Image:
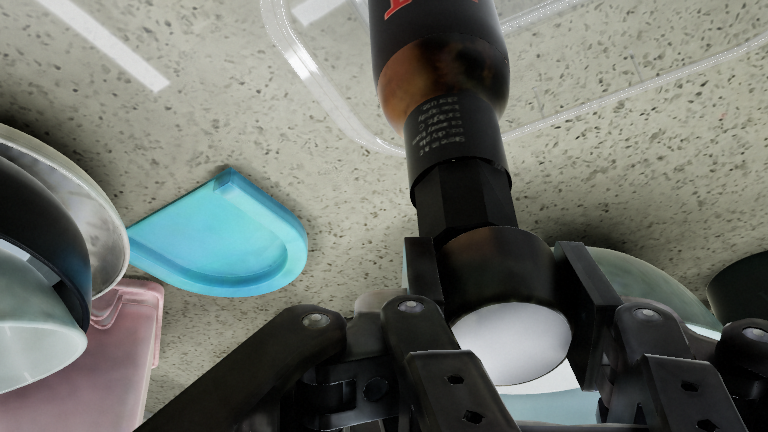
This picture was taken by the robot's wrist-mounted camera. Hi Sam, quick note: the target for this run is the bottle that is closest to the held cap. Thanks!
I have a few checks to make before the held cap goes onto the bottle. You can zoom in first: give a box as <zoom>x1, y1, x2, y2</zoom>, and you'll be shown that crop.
<zoom>400, 190, 630, 420</zoom>
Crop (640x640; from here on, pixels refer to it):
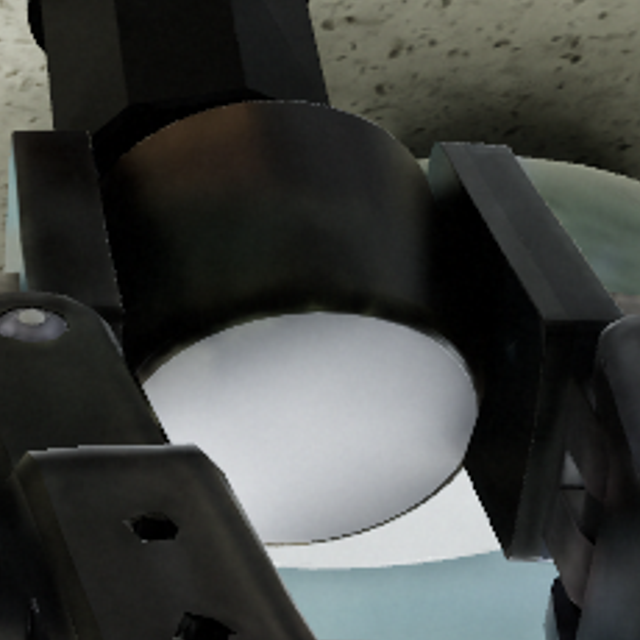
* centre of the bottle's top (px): (198, 176)
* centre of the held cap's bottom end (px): (255, 231)
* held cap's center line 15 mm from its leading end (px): (277, 349)
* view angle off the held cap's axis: 45°
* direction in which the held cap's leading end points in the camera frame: [0.00, -0.64, 0.77]
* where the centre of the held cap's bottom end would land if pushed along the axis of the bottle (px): (246, 181)
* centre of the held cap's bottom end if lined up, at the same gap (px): (206, 226)

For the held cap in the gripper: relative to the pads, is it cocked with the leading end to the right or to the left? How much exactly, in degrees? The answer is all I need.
1° left

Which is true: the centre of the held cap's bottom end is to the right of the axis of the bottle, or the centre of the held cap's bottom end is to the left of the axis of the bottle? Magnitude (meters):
0.0045 m right

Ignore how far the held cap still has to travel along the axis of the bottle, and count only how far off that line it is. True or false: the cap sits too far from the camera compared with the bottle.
True

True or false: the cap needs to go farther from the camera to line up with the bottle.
False

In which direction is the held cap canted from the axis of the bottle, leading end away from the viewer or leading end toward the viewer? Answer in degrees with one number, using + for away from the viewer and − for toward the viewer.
13

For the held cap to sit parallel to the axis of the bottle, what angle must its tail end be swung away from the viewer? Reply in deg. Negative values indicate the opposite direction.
13
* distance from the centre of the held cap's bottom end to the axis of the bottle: 0.0050 m
